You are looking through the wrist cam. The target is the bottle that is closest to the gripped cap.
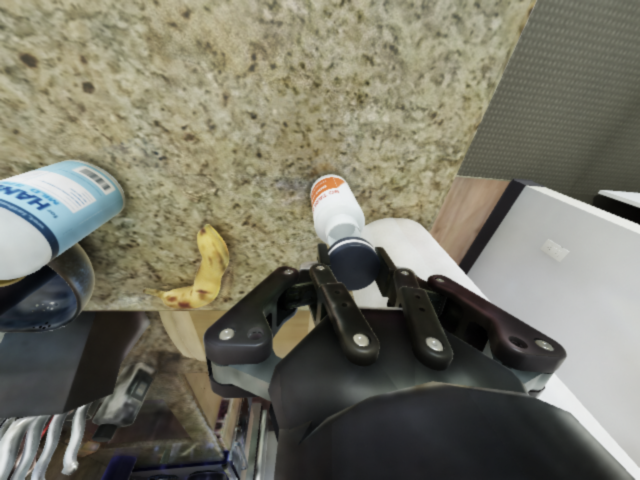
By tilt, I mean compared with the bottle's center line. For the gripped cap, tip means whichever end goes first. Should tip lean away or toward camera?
toward
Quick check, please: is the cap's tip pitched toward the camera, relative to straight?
No
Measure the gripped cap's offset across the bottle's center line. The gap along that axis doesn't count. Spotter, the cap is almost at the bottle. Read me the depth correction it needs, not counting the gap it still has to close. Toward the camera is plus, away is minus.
-2.2 mm
